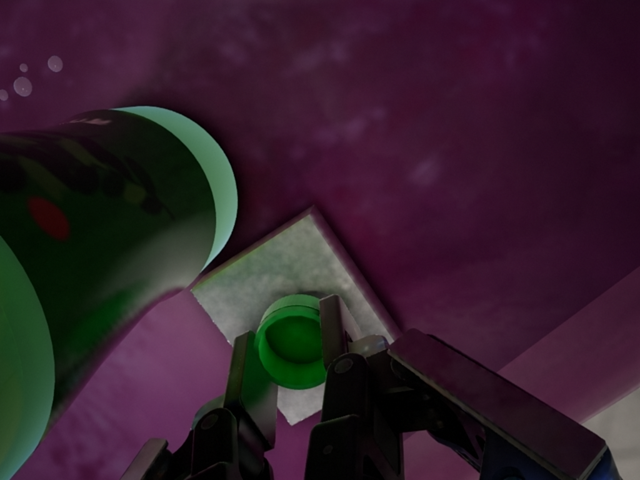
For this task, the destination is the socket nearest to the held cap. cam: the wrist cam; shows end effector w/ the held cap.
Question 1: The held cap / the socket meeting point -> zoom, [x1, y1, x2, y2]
[190, 250, 370, 430]
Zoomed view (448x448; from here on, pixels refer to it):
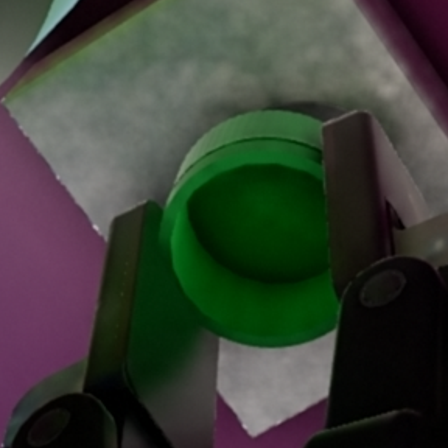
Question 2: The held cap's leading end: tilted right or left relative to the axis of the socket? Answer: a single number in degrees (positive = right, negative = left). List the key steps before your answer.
Leading end at (276, 197)
10 mm back along its center line: (270, 229)
If it were straight, that would be at (266, 228)
The difference has a component of 4.2 px right
At about 7.21 px/mm, that's 4.2 / 7.21 = 0.6 mm
Its tail end leans asin(0.6 / 10) = 3° that way, so its leading end points left
Answer: -3
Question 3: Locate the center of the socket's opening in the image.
(308, 196)
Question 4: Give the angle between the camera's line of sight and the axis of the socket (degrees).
26 degrees
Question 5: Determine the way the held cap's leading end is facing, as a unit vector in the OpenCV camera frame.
[0.05, -0.29, 0.96]
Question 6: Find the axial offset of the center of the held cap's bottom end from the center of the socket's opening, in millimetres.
2.9 mm
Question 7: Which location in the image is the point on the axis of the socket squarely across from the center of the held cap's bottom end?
(306, 204)
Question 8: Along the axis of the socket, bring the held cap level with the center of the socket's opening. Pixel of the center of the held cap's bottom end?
(279, 189)
